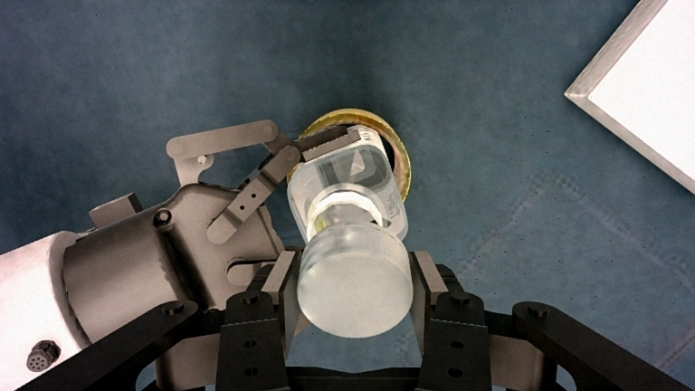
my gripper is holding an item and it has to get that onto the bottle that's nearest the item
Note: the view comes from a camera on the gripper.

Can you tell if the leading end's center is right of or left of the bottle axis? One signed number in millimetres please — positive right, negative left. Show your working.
Leading end at [355, 265], bottle at [345, 237]
Gap along the axis ≈ 29.0 mm
Pushed straight on, it lands at [355, 237]
Its miss has a component of 10.5 px right
Scale that way ≈ 2.24 px/mm
Offset = 10.5 / 2.24 = 4.7 mm
Answer: +4.7

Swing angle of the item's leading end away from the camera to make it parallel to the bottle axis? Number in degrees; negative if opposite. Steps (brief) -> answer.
Leading end at [355, 265]
10 mm back along its center line: [354, 282]
If it were straight, that would be at [354, 277]
The difference has a component of 6.0 px away from the camera
At about 2.55 px/mm, that's 6.0 / 2.55 = 2.4 mm
Its rear end leans asin(2.4 / 10) = 14° that way, so its leading end points toward the camera
Answer: +14
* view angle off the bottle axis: 21°
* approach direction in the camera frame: [0.03, -0.26, 0.96]
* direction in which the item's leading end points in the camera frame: [0.02, -0.48, 0.87]
